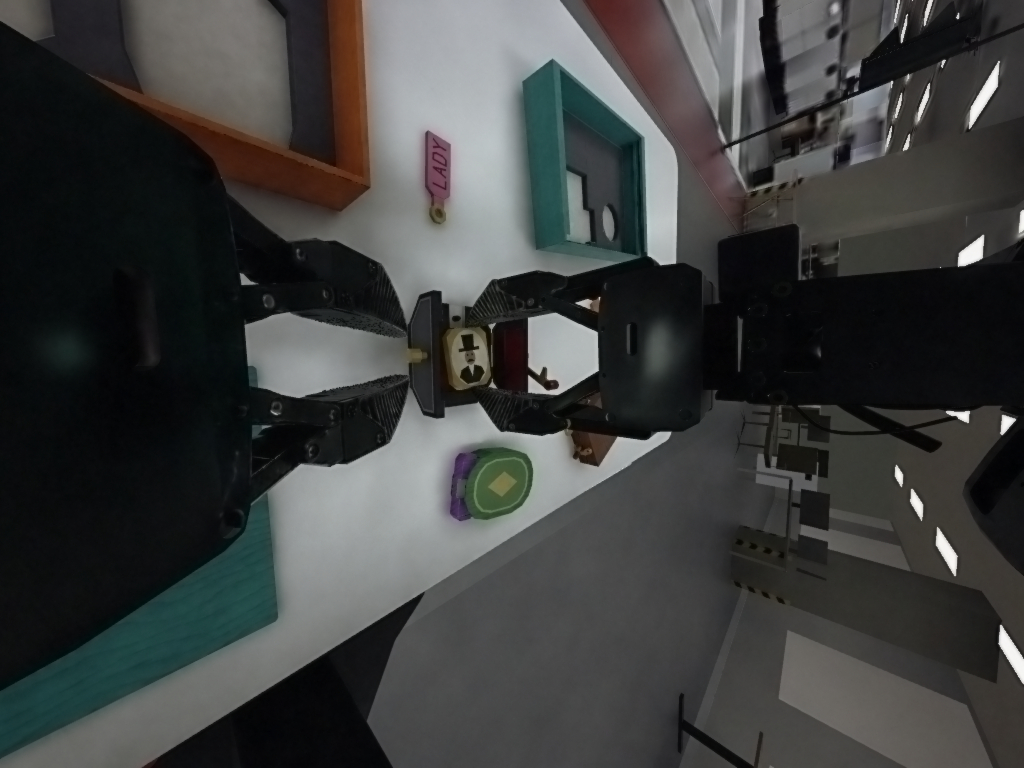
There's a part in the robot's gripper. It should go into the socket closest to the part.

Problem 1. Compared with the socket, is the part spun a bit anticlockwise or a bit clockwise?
anticlockwise

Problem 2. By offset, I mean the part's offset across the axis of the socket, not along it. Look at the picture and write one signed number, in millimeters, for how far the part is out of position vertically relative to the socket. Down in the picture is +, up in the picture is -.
-2.4 mm

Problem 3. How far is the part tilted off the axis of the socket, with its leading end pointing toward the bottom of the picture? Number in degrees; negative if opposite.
1

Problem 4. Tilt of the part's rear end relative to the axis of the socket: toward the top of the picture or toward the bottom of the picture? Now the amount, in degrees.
1° up

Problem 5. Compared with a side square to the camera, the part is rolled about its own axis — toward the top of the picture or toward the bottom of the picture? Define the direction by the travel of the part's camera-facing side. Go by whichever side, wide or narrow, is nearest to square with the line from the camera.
down

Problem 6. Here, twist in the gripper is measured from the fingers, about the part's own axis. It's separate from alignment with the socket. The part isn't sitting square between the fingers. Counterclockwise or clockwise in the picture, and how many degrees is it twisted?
Counterclockwise, 6°

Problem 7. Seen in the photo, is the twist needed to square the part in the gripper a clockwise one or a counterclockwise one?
It's a clockwise twist.

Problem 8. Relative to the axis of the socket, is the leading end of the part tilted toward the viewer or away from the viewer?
away

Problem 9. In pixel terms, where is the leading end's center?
[465, 357]

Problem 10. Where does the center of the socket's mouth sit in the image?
[458, 360]

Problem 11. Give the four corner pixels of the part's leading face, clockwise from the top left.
[440, 330], [479, 326], [487, 382], [449, 391]

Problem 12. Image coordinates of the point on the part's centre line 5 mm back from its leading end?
[468, 357]

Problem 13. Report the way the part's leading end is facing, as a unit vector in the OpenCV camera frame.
[-0.67, -0.03, 0.74]

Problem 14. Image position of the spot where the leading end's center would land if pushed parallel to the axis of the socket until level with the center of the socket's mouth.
[459, 357]

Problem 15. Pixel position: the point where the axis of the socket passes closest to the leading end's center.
[465, 360]

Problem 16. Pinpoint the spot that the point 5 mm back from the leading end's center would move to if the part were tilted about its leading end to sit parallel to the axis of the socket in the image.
[469, 357]
